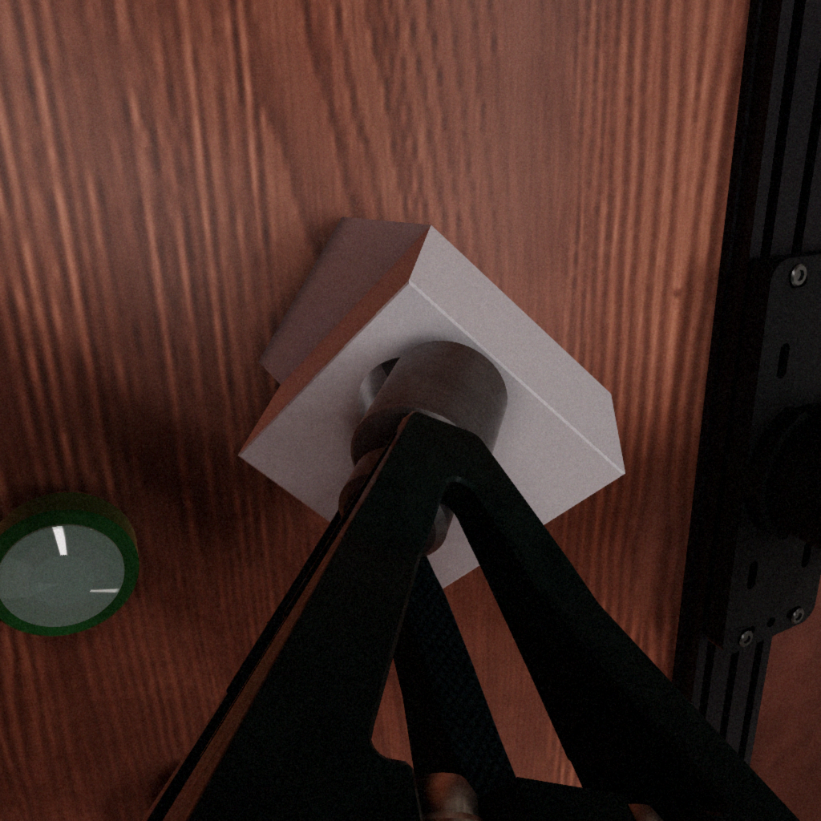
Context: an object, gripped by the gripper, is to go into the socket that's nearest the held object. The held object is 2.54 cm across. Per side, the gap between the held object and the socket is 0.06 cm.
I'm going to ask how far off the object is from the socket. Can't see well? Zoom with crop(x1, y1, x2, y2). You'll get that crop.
crop(330, 230, 620, 520)
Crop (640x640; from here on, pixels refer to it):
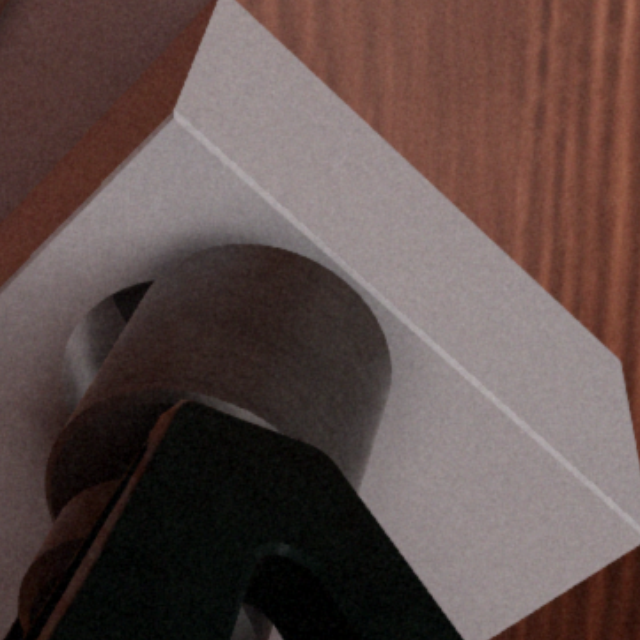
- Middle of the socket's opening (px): [187, 391]
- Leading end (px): [261, 356]
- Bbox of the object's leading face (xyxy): [136, 239, 393, 462]
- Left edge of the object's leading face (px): [137, 317]
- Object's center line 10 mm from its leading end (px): [235, 414]
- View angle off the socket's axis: 35°
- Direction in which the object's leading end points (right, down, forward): [0.28, -0.55, 0.78]
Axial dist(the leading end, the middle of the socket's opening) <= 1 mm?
No
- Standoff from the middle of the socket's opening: 6 mm
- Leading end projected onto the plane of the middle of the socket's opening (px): [267, 326]
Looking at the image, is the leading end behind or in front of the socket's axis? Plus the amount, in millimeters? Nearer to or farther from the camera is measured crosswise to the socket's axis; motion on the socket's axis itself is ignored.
In front, 10 mm
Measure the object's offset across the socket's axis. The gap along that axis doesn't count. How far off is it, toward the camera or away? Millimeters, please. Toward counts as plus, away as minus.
+10 mm
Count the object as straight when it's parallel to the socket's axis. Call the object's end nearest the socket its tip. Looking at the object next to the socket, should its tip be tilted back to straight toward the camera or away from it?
Its tip should be tilted back away from the camera.
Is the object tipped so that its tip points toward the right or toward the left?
Its tip points toward the right.
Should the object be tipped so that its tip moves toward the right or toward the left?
Its tip should move toward the left.
